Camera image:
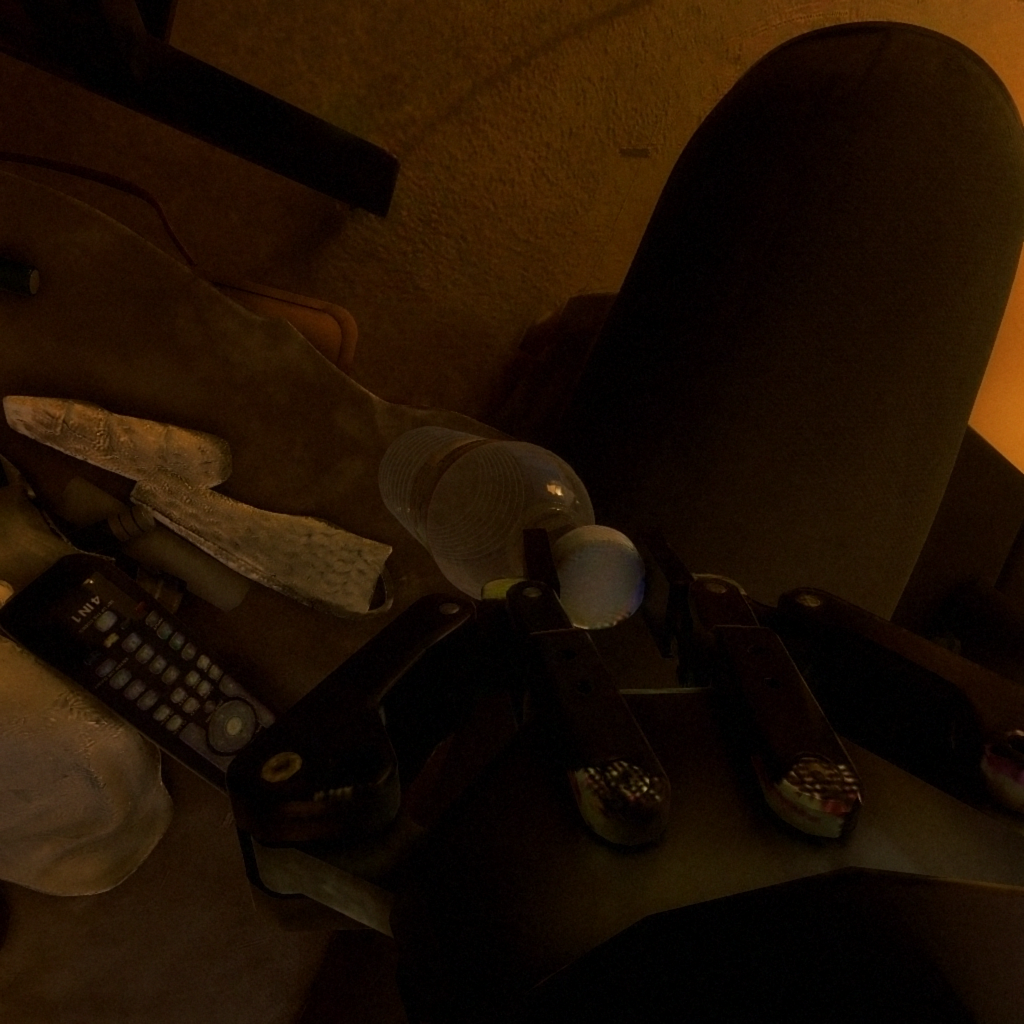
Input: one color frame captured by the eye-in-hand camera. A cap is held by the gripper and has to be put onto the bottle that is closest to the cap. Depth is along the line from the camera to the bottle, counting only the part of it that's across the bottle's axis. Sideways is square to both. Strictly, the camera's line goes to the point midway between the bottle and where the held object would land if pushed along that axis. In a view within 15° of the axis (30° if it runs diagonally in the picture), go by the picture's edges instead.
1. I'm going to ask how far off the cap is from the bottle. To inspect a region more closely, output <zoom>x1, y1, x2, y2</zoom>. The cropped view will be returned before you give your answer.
<zoom>480, 470, 680, 670</zoom>
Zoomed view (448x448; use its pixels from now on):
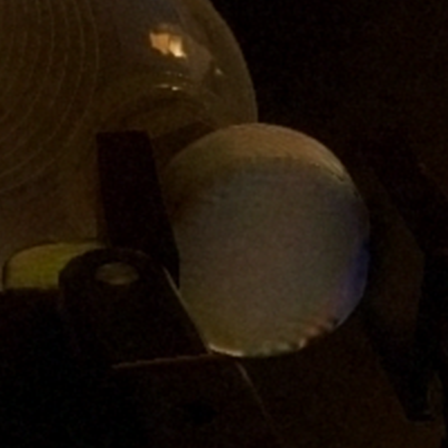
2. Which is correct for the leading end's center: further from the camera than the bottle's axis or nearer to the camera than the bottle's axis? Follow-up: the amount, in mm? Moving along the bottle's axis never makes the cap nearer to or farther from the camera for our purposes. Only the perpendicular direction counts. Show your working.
Leading end at [249, 225], bottle at [191, 190]
Gap along the axis ≈ 17.1 mm
Pushed straight on, it lands at [190, 191]
Its miss has a component of 0.5 px nearer to the camera
Scale that way ≈ 5.92 px/mm
Offset = 0.5 / 5.92 = 0.1 mm
Final answer: 0.1 mm nearer
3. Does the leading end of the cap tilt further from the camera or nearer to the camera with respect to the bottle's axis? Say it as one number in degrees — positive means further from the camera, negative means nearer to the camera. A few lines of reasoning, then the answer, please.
Leading end at [249, 225]
10 mm back along its center line: [263, 259]
If it were straight, that would be at [289, 248]
The difference has a component of 13.8 px nearer to the camera
At about 6.55 px/mm, that's 13.8 / 6.55 = 2.1 mm
Its back end leans asin(2.1 / 10) = 12° that way, so its leading end points further from the camera
Final answer: 12
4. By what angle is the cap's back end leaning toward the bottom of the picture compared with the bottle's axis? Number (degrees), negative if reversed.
17
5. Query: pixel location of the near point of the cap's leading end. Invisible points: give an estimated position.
[162, 167]
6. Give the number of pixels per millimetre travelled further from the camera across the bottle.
5.9
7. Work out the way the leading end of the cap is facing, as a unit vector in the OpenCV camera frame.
[-0.04, -0.34, 0.94]
